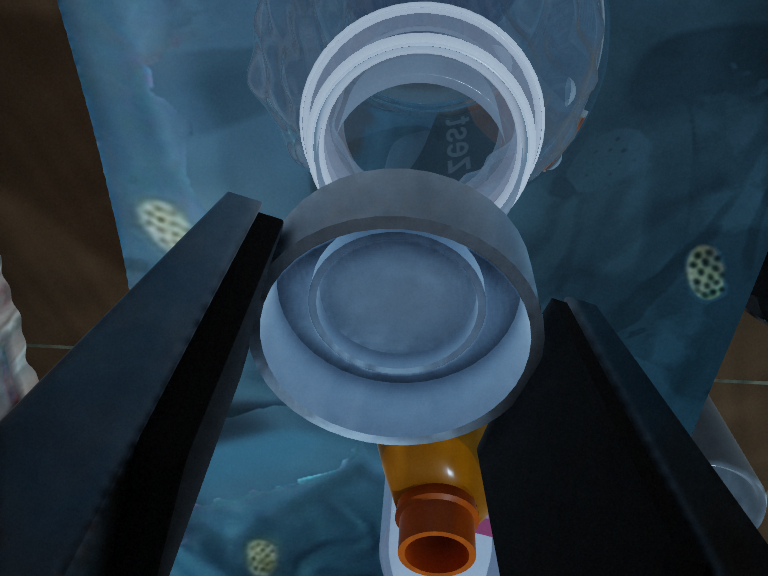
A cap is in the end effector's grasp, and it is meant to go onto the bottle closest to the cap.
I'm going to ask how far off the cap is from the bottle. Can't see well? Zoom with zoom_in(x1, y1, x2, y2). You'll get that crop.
zoom_in(180, 0, 650, 470)
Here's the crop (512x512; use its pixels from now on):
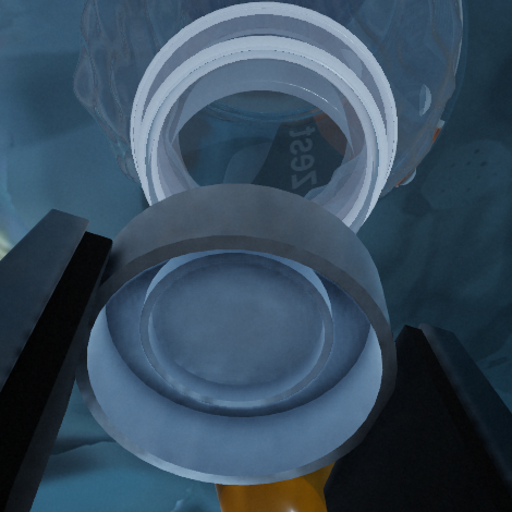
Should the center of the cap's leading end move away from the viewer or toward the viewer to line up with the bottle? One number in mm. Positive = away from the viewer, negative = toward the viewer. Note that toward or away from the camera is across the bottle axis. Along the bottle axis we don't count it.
-8.1
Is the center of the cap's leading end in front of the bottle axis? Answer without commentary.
No
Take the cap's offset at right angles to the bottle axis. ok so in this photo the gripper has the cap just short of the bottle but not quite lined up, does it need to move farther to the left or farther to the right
farther to the right
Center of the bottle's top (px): (259, 186)
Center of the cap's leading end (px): (237, 310)
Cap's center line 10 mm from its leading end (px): (233, 364)
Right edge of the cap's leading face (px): (380, 320)
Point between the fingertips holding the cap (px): (226, 367)
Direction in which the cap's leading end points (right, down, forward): [0.06, -0.58, 0.81]
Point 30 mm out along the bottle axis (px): (252, 317)
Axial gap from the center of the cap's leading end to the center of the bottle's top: 17.4 mm
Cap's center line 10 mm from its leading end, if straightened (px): (233, 363)
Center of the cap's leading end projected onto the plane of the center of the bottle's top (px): (243, 239)
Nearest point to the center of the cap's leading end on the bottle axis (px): (255, 253)
